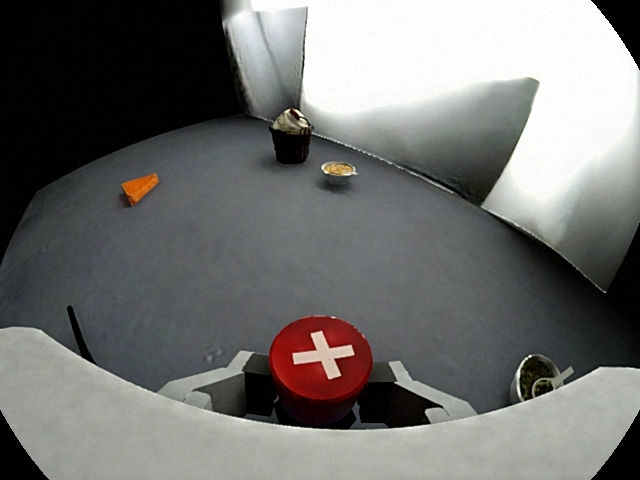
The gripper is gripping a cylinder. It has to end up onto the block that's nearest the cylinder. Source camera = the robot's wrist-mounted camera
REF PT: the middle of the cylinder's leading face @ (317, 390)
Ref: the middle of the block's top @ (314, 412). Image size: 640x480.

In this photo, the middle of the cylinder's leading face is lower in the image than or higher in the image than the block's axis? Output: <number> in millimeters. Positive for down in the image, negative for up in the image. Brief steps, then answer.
Lower end at (317, 390), block at (314, 412)
Gap along the axis ≈ 2.4 mm
Pushed straight on, it lands at (317, 391)
Its miss has a component of 21.2 px up in the image
Scale that way ≈ 2.33 px/mm
Offset = 21.2 / 2.33 = 9.1 mm
Final answer: -9.1
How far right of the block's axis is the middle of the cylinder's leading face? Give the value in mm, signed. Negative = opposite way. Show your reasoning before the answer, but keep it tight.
Lower end at (317, 390), block at (314, 412)
Gap along the axis ≈ 2.4 mm
Pushed straight on, it lands at (317, 391)
Its miss has a component of 2.7 px right
Scale that way ≈ 2.56 px/mm
Offset = 2.7 / 2.56 = 1.1 mm
Final answer: +1.1
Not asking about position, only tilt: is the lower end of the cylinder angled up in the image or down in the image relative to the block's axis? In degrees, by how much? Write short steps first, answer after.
Lower end at (317, 390)
30 mm back along its center line: (321, 355)
If it were straight, that would be at (320, 363)
The difference has a component of 8.7 px up in the image
At about 3.06 px/mm, that's 8.7 / 3.06 = 2.8 mm
Its rear end leans asin(2.8 / 30) = 5° that way, so its lower end points down in the image
Final answer: Down, 5°
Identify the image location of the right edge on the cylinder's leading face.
(356, 389)
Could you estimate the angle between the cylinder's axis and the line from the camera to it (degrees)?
21°
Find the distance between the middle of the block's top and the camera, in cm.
10.4 cm
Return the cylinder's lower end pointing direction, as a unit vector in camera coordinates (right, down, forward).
[-0.04, 0.82, 0.57]
